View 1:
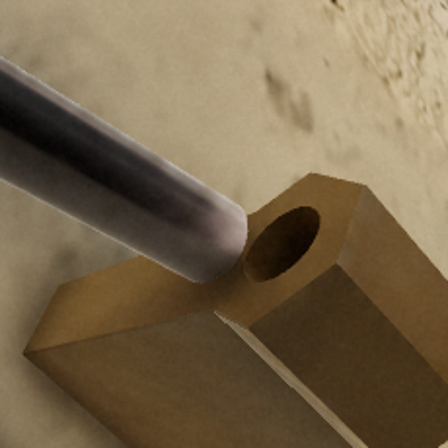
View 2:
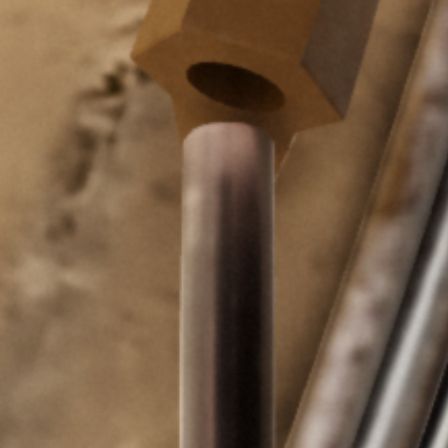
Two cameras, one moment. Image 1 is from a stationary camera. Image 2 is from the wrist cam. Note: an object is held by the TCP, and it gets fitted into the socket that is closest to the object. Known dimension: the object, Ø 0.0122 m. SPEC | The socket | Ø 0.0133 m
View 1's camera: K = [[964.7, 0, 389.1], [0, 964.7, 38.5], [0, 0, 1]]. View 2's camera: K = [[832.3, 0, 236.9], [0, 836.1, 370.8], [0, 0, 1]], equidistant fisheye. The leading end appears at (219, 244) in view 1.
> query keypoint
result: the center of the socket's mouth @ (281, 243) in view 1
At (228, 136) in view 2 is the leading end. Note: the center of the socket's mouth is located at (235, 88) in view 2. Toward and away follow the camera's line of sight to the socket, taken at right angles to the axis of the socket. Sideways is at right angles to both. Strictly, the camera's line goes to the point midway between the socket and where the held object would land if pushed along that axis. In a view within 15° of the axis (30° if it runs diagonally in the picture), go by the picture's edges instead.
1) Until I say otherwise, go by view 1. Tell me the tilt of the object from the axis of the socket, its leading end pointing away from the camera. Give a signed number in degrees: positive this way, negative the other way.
12
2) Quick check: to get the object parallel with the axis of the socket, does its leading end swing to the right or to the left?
Left
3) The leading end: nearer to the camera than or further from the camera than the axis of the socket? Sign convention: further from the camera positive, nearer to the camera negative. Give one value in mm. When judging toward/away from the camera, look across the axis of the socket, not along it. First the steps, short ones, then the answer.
View 1: leading end at (219, 244), socket at (281, 243)
View 2: leading end at (228, 136), socket at (235, 88)
Let g be the gap along the axis, d the offset away from view 1's camera, and s the offset to the right in view 1
s ≈ -6.4 mm
In view 1 it looks 6.1 mm out along the axis: 0.87 g + 0.49 d + 0.01 s = 6.1
In view 2 it looks 1.2 mm across the axis (right is positive): -0.6 d - 0.8 s = 1.2
Solving: g = 3.4 mm, d = 6.5 mm
So: 6.5
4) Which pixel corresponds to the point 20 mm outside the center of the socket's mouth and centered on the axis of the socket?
(191, 146)
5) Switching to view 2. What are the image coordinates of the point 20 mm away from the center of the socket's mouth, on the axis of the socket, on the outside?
(188, 232)
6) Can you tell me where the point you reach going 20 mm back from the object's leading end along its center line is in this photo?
(227, 279)
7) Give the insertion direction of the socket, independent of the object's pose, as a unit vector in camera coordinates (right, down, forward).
[0.29, -0.95, 0.08]
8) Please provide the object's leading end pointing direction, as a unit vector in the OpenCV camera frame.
[0.00, -1.00, 0.09]
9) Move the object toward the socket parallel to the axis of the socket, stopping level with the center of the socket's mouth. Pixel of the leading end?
(235, 114)
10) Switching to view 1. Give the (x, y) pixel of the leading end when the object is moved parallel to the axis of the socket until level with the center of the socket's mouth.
(234, 259)
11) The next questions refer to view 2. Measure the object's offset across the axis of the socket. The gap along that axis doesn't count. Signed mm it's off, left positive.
-1.1 mm
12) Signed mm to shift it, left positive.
1.1 mm
